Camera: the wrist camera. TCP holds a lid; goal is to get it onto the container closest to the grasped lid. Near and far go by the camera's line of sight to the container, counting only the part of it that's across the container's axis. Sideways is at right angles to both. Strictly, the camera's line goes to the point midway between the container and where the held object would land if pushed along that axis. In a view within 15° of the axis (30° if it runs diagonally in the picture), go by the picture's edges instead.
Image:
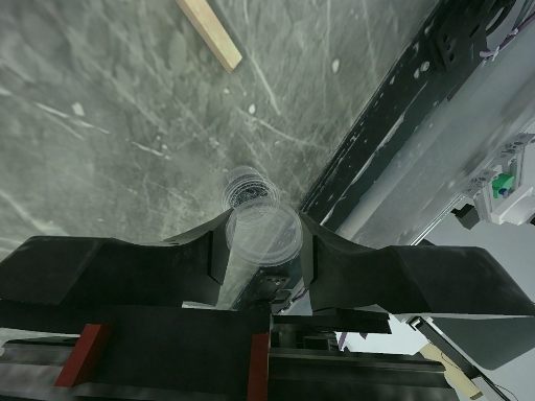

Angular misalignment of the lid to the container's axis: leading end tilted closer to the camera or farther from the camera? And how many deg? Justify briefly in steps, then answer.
Leading end at (264, 229)
10 mm back along its center line: (263, 238)
If it were straight, that would be at (268, 237)
The difference has a component of 1.6 px closer to the camera
At about 0.92 px/mm, that's 1.6 / 0.92 = 1.7 mm
Its back end leans asin(1.7 / 10) = 10° that way, so its leading end points farther from the camera
Final answer: Farther, 10°
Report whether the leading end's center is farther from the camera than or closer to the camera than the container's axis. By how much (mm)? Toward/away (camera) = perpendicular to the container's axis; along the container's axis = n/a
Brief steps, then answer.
Leading end at (264, 229), container at (253, 205)
Gap along the axis ≈ 39.6 mm
Pushed straight on, it lands at (251, 205)
Its miss has a component of 0.6 px closer to the camera
Scale that way ≈ 0.81 px/mm
Offset = 0.6 / 0.81 = 0.7 mm
Final answer: Closer, 0.7 mm
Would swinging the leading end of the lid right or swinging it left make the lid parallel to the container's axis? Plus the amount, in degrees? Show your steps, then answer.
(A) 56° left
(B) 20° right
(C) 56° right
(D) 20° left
Leading end at (264, 229)
10 mm back along its center line: (263, 238)
If it were straight, that would be at (268, 237)
The difference has a component of 4.7 px left
At about 1.33 px/mm, that's 4.7 / 1.33 = 3.5 mm
Its back end leans asin(3.5 / 10) = 20° that way, so its leading end points right
Final answer: D
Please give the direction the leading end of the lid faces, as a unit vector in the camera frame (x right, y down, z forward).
[0.05, -0.47, 0.88]
